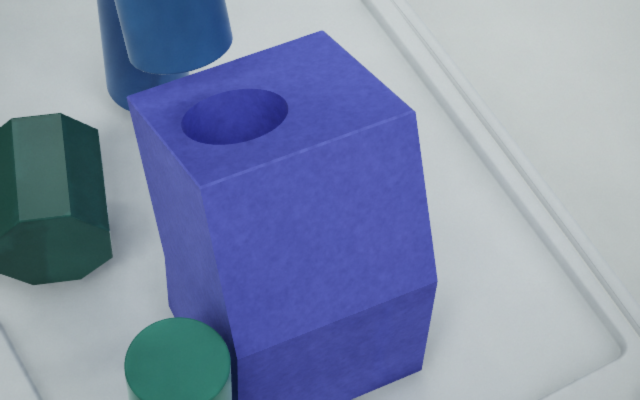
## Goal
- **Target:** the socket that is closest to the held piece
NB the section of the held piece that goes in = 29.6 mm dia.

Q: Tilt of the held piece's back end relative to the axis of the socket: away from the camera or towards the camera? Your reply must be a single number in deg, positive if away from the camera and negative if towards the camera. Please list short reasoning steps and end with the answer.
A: If it were straight, the held piece would be seen about 64° from end-on
It's seen about 62° from end-on
Its back end leans 64 - 62 = 2° towards the camera, so its leading end points away from the camera
Final answer: -2
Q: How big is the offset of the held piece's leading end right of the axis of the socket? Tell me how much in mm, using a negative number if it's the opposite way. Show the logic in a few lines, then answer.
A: Leading end at (181, 48), socket at (234, 116)
Gap along the axis ≈ 20.4 mm
Pushed straight in, it lands at (194, 111)
Its miss has a component of 38.3 px left
Scale that way ≈ 3.53 px/mm
Offset = 38.3 / 3.53 = 10.8 mm
Final answer: -10.8
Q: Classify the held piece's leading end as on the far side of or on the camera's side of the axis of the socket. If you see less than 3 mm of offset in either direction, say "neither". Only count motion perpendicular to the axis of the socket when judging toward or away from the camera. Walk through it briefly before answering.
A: Leading end at (181, 48), socket at (234, 116)
Gap along the axis ≈ 20.4 mm
Pushed straight in, it lands at (194, 111)
Its miss has a component of 12.3 px away from the camera
Scale that way ≈ 1.7 px/mm
Offset = 12.3 / 1.7 = 7.2 mm
Final answer: far side
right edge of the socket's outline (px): (288, 105)
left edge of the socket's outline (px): (181, 126)
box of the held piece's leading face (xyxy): [129, 22, 232, 75]
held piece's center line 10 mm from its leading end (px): (173, 16)
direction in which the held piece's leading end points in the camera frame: [0.15, 0.82, 0.56]
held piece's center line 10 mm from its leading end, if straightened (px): (174, 16)
